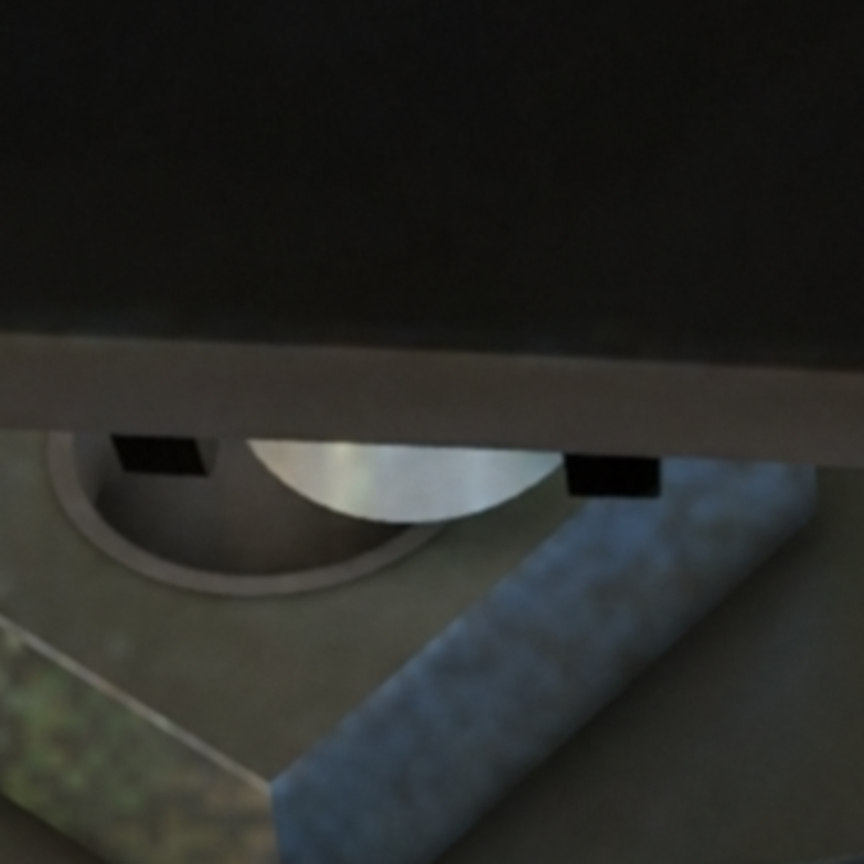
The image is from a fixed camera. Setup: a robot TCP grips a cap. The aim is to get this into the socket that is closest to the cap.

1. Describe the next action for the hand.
Tilt the cap's rear end 3 deg to the right and 15 deg further from the camera, pivoting on its leading end. Move the cap 1.2 cm to the left and 0.3 cm further from the camera. Then guide it straight in.
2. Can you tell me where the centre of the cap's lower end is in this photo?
(421, 354)
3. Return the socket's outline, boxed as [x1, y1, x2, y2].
[72, 291, 472, 575]
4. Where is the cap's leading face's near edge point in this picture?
(445, 526)
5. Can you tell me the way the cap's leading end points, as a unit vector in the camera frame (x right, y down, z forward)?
[0.17, 0.45, 0.88]
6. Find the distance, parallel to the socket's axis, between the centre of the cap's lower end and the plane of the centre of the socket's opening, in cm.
0.9 cm
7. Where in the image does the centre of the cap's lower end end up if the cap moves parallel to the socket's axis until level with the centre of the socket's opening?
(429, 436)
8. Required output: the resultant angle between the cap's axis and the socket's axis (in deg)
16 deg
